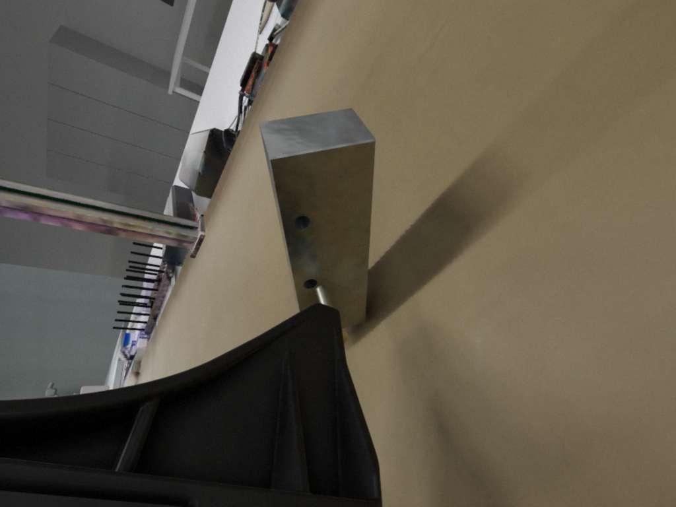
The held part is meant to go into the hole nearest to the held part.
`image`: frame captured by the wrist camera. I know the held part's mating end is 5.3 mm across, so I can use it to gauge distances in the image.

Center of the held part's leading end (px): (320, 287)
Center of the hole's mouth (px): (310, 283)
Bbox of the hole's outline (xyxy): [303, 279, 317, 288]
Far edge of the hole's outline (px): (311, 288)
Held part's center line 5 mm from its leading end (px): (323, 296)
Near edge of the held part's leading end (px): (319, 285)
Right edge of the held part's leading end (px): (325, 285)
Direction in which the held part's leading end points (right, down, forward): [-0.32, -0.79, 0.52]
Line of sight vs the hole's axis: 51.7 deg
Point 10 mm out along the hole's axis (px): (315, 300)
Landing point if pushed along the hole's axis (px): (317, 280)
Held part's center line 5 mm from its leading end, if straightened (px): (322, 295)

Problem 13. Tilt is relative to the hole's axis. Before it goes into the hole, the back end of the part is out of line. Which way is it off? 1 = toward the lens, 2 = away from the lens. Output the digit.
2

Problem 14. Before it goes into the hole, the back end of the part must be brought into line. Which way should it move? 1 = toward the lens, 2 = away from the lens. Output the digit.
1

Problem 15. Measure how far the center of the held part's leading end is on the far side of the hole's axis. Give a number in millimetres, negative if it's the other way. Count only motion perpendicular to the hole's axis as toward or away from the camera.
-1
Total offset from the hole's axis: 4 mm
